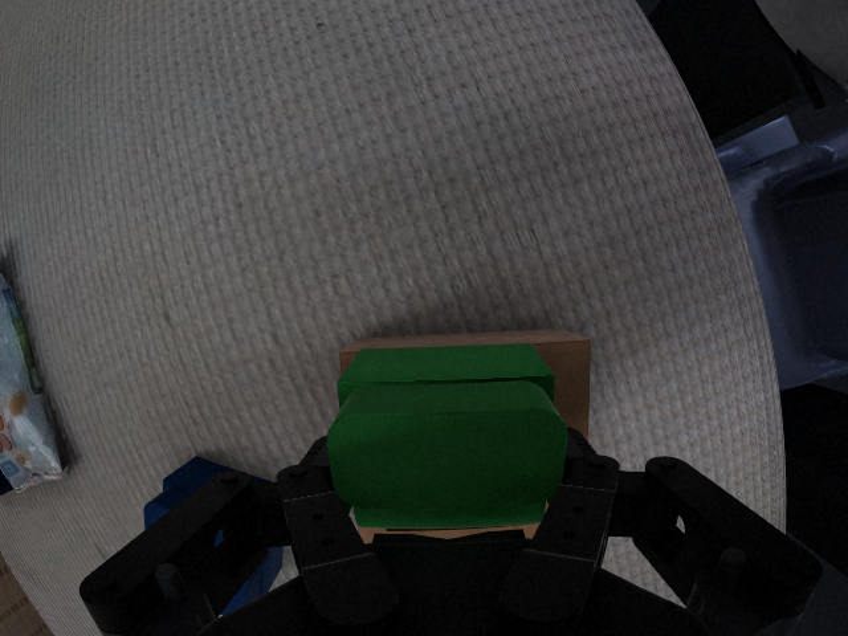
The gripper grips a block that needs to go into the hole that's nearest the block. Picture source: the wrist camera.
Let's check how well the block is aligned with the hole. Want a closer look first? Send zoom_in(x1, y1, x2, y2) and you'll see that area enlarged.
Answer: zoom_in(150, 100, 600, 550)
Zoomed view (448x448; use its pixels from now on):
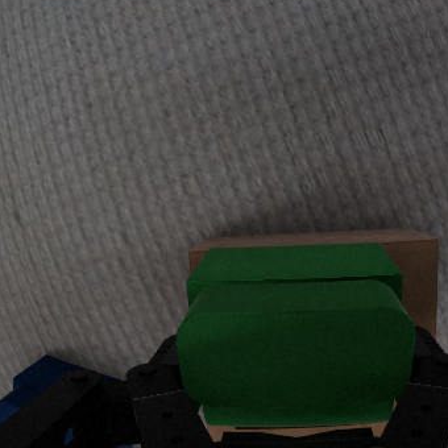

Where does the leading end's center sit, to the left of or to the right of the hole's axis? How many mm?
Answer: 3.2 mm left

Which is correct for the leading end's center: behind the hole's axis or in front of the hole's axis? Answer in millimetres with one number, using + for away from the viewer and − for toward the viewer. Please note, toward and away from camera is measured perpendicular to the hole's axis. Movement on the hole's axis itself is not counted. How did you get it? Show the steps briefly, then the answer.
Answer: Leading end at (296, 323), hole at (308, 361)
Gap along the axis ≈ 7.9 mm
Pushed straight in, it lands at (296, 317)
Its miss has a component of 45.0 px toward the viewer
Scale that way ≈ 2.25 px/mm
Offset = 45.0 / 2.25 = 20.0 mm
So: -20.0

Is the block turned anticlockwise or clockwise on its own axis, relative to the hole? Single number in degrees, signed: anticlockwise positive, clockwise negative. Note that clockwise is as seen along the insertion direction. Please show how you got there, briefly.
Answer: Across its leading end, its midline runs from (216, 324) to (376, 319)
Matched to the hole, that would run from (216, 325) to (376, 319)
So it's rolled about 1° clockwise
So: -1

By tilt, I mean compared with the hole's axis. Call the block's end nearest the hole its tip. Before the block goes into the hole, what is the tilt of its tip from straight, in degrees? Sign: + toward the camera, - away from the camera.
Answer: +7°

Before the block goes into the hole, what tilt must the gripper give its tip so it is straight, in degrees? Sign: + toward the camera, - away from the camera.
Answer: -7°

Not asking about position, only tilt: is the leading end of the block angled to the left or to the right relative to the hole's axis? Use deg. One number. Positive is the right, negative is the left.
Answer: 1

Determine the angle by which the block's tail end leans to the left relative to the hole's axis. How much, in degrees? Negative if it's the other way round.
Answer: 1

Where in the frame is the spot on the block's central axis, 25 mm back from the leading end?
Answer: (296, 355)

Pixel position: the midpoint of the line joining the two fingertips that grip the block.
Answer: (296, 346)

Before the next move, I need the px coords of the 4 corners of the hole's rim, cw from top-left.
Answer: (222, 288), (387, 280), (383, 422), (235, 429)

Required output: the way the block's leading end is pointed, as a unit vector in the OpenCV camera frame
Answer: [0.05, -0.19, 0.98]

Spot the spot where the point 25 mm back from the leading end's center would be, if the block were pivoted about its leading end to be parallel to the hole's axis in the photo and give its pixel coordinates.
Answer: (298, 347)

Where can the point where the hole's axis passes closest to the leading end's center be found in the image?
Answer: (308, 369)
